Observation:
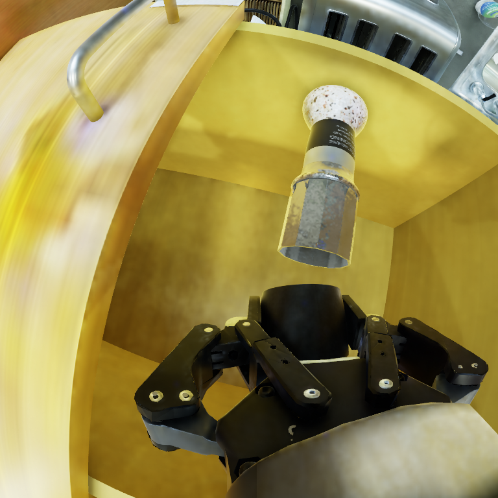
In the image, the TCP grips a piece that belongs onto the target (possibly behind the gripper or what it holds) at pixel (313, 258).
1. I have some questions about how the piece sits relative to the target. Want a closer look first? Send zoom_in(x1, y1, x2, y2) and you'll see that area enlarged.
zoom_in(180, 200, 380, 400)
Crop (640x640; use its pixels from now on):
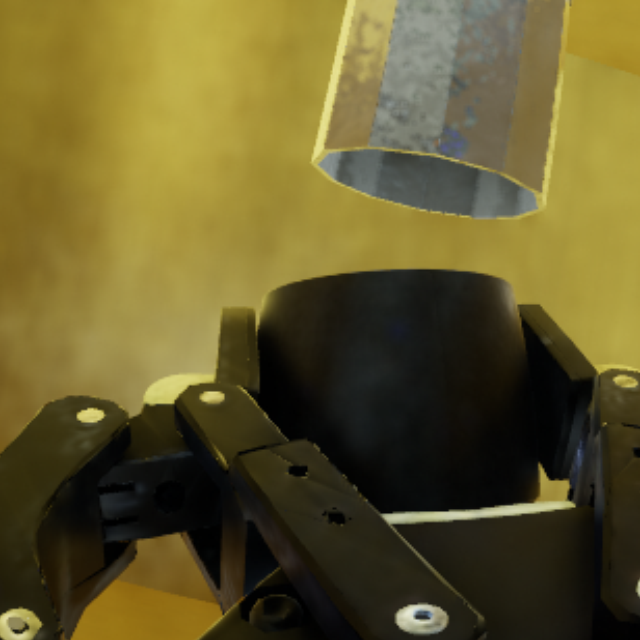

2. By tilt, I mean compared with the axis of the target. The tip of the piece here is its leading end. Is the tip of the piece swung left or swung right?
It's swung left.

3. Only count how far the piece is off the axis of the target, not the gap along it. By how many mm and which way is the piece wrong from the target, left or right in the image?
3.4 mm left

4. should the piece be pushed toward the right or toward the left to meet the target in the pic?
toward the right

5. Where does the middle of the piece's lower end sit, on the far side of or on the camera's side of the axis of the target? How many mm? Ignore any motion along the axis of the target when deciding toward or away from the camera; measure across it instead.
Camera's side, 0.8 mm

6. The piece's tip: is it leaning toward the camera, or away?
away

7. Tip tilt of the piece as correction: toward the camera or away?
As correction, the tip should be tilted 5° toward the camera.
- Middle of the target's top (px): [427, 187]
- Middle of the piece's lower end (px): [388, 295]
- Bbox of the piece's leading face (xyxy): [262, 267, 513, 315]
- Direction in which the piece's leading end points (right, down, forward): [0.01, -0.94, 0.35]
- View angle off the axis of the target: 76°
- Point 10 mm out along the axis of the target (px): [418, 233]

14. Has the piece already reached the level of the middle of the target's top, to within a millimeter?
No
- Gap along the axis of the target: 23.9 mm
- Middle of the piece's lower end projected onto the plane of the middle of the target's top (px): [411, 183]
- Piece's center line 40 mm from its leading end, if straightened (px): [341, 486]
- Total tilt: 15°
